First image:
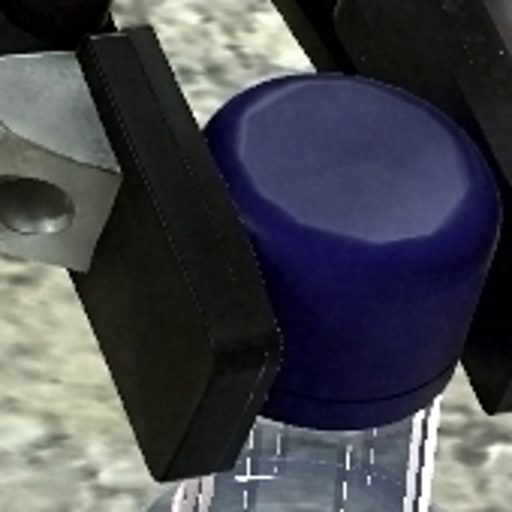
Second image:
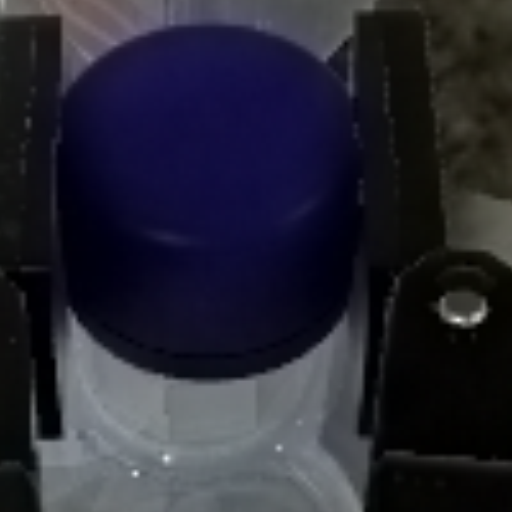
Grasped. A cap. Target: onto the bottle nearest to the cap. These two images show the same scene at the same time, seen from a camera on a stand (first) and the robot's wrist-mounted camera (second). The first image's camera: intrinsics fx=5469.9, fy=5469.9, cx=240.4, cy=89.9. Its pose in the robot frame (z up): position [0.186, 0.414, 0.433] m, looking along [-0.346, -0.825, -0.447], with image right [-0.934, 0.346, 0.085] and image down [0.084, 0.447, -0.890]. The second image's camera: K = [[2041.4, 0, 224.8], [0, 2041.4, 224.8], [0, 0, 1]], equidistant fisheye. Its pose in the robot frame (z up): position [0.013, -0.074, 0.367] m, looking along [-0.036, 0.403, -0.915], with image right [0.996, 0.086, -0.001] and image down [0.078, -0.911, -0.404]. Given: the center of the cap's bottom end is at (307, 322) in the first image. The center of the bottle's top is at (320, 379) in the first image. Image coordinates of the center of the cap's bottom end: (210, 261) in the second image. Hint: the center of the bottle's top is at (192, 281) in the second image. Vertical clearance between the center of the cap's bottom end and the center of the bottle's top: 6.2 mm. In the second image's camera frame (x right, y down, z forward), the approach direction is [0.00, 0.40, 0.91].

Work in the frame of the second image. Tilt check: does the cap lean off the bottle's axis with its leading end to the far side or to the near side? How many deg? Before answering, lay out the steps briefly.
If it were straight, the cap would be seen about 23° from end-on
It's seen about 39° from end-on
Its back end leans 39 - 23 = 16° to the far side, so its leading end points to the near side
Final answer: 16° to the near side

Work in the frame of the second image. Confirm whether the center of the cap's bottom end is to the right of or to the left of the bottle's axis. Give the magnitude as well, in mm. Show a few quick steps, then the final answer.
Leading end at (210, 261), bottle at (192, 281)
Gap along the axis ≈ 6.2 mm
Pushed straight on, it lands at (210, 285)
Its miss has a component of 17.8 px right
Scale that way ≈ 9.99 px/mm
Offset = 17.8 / 9.99 = 1.8 mm
Final answer: 1.8 mm right
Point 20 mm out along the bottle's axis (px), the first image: (340, 192)
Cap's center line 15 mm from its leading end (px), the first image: (342, 206)
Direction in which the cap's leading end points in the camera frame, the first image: [-0.21, 0.74, 0.64]
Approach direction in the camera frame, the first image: [-0.09, 0.89, 0.45]
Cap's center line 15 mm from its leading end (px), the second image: (207, 159)
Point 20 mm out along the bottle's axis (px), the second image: (189, 198)
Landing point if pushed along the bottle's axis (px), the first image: (301, 379)

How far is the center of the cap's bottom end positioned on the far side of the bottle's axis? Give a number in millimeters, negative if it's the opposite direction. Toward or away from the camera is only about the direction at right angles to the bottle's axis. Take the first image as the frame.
-0.4

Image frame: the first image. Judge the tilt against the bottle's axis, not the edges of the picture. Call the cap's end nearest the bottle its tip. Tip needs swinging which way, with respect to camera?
Toward the camera.

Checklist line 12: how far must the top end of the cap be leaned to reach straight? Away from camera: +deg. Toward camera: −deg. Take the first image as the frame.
14°

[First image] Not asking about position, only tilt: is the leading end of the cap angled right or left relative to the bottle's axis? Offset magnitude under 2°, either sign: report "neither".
Left
